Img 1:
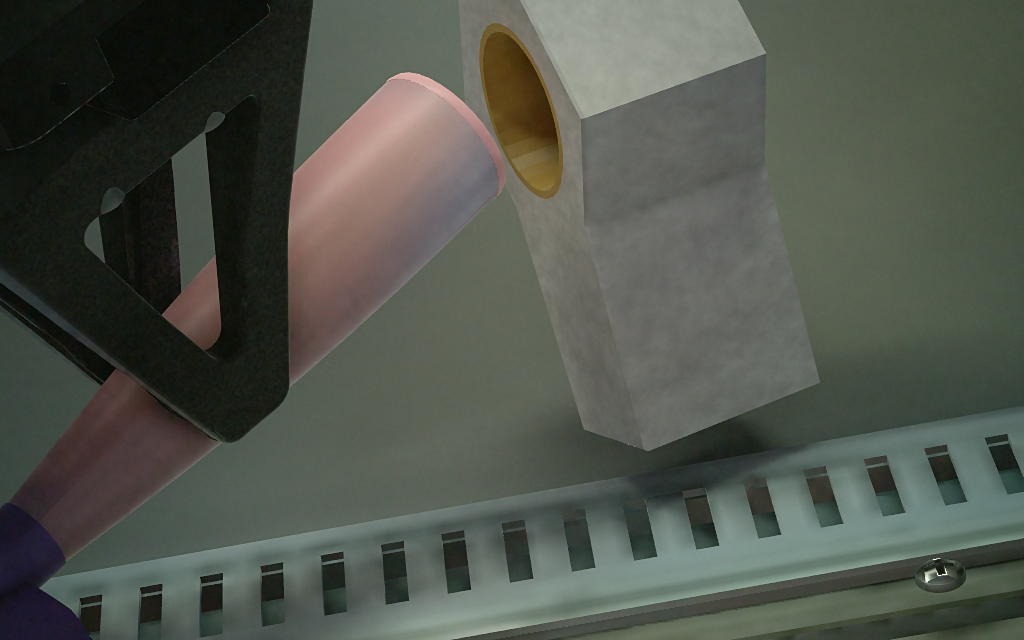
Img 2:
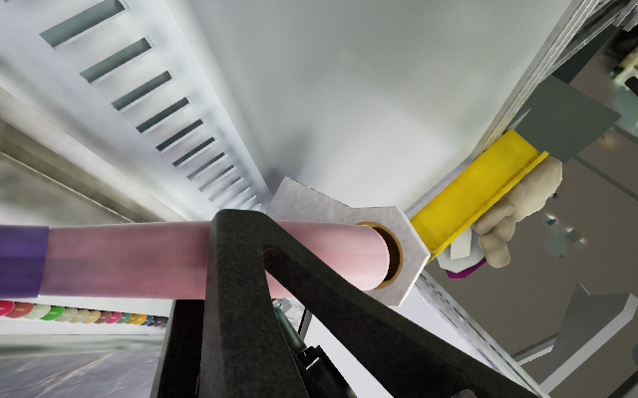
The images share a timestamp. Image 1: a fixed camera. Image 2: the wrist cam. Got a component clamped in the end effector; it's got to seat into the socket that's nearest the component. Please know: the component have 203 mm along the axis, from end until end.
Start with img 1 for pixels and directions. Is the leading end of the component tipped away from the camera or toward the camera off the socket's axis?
Away

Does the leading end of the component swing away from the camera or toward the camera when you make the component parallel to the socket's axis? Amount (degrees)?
Toward, 10°

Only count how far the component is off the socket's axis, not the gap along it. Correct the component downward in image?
Yes

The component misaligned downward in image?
No

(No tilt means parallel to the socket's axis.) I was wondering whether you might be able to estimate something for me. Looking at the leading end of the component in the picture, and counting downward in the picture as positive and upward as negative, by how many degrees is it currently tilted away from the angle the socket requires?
-19°

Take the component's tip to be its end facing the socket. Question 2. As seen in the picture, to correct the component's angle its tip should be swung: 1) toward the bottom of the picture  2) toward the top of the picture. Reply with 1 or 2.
1
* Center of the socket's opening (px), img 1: [520, 111]
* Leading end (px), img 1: [452, 131]
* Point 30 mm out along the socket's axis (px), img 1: [367, 165]
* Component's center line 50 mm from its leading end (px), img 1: [255, 307]
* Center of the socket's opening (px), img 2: [369, 254]
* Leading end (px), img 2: [363, 255]
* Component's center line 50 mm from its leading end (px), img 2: [271, 264]
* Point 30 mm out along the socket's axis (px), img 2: [351, 256]
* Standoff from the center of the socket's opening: 13 mm
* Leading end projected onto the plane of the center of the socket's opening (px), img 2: [370, 255]
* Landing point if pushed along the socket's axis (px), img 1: [519, 108]
